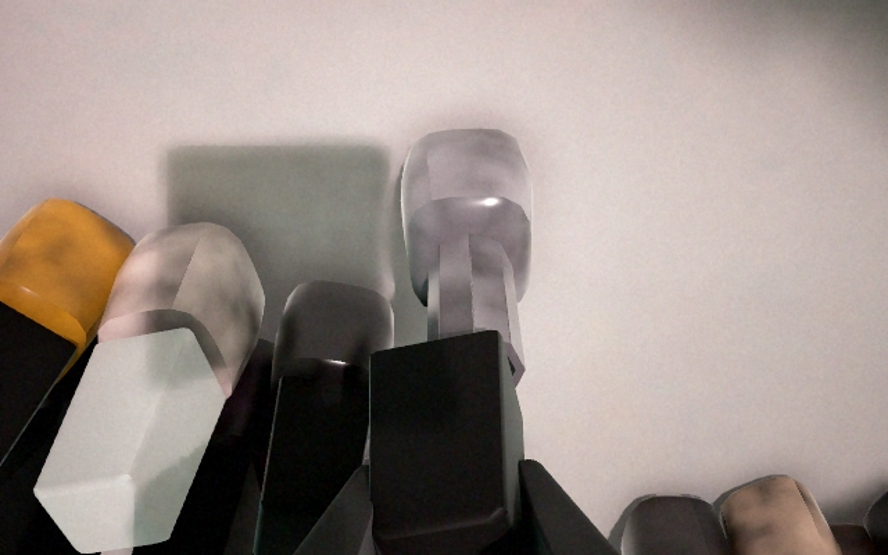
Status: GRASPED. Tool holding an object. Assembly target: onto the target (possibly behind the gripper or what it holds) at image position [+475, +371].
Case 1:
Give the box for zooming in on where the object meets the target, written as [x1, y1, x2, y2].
[240, 195, 600, 555]
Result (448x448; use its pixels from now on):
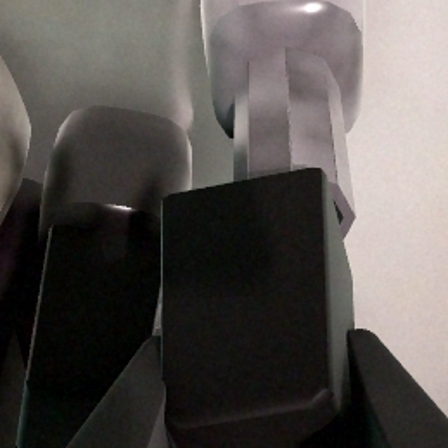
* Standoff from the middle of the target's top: 4.0 mm
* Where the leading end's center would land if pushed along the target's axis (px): (259, 220)
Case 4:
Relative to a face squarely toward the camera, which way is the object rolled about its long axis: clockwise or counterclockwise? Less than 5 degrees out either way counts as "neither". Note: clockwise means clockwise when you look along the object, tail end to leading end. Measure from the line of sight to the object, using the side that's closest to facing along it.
Counterclockwise
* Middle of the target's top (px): (293, 219)
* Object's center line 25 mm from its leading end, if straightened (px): (261, 413)
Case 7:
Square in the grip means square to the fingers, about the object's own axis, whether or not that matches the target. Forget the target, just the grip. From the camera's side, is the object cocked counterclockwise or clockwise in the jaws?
counterclockwise
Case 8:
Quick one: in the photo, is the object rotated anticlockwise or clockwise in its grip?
It's rotated anticlockwise in its grip.
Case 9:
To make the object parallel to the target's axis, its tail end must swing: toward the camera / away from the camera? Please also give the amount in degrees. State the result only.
0 degrees
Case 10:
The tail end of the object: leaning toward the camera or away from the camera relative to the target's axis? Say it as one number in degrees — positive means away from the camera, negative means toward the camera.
0
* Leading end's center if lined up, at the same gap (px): (295, 241)
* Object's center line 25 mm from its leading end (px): (262, 413)
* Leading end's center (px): (259, 242)
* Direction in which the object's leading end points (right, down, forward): [-0.01, -0.57, 0.82]
